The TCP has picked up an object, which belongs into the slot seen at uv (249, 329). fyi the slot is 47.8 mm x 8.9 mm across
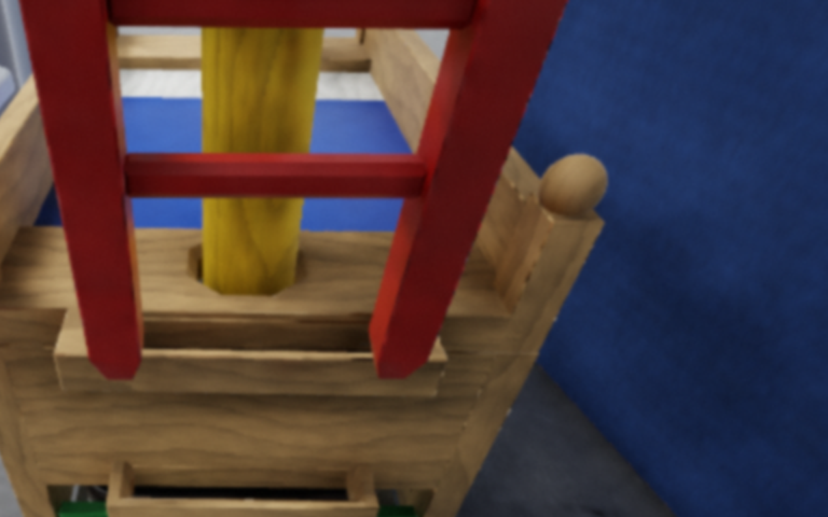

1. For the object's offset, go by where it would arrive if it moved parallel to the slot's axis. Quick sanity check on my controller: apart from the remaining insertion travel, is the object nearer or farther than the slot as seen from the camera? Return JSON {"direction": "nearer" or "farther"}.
{"direction": "nearer"}
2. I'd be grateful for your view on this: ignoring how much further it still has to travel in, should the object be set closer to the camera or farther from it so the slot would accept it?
farther
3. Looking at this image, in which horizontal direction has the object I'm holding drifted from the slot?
To the right.
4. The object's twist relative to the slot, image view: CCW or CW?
CCW
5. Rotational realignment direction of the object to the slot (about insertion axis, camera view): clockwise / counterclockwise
clockwise
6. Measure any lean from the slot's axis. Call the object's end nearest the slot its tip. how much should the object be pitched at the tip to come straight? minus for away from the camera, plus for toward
+3°
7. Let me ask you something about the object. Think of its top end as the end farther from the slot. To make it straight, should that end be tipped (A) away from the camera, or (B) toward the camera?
A
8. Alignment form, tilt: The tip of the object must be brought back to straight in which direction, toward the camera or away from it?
The tip must be brought back 3° toward the camera.
